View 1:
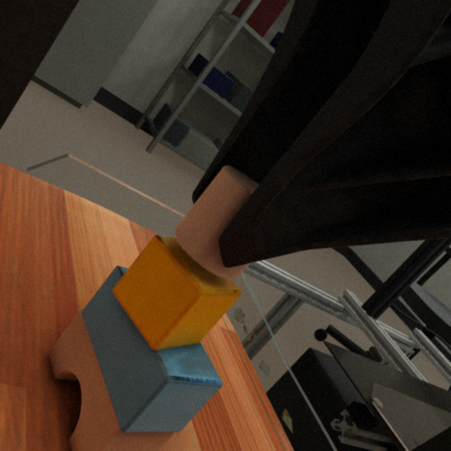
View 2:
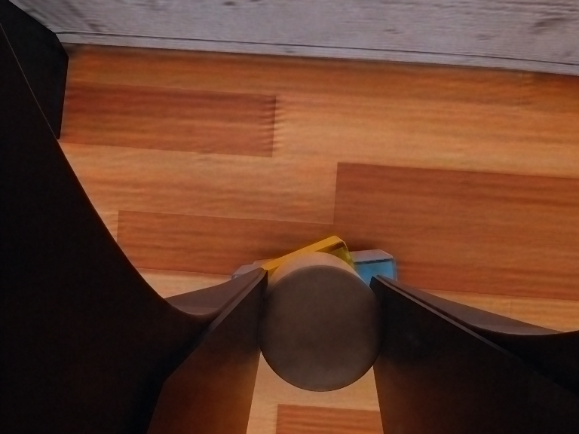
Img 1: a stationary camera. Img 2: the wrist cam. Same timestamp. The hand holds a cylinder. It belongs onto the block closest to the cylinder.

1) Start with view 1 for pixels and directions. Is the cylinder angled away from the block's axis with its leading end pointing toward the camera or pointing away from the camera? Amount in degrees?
Toward, 0.4°

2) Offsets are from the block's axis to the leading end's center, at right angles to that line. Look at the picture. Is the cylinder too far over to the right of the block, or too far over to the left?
left

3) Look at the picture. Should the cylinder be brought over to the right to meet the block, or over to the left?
right

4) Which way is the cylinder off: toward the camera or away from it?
Toward the camera, 2 mm.

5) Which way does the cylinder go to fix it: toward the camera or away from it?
Away from the camera, 2 mm.
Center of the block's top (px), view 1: (200, 263)
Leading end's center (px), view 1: (205, 253)
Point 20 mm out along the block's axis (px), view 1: (234, 223)
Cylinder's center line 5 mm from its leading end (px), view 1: (214, 243)
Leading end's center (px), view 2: (314, 301)
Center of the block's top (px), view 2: (316, 303)
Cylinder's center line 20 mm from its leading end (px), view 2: (317, 318)
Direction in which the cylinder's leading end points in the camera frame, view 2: [0.01, -0.03, 1.00]
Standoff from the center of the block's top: 5 mm
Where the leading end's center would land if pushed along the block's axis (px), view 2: (314, 298)
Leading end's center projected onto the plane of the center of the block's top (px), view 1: (198, 263)
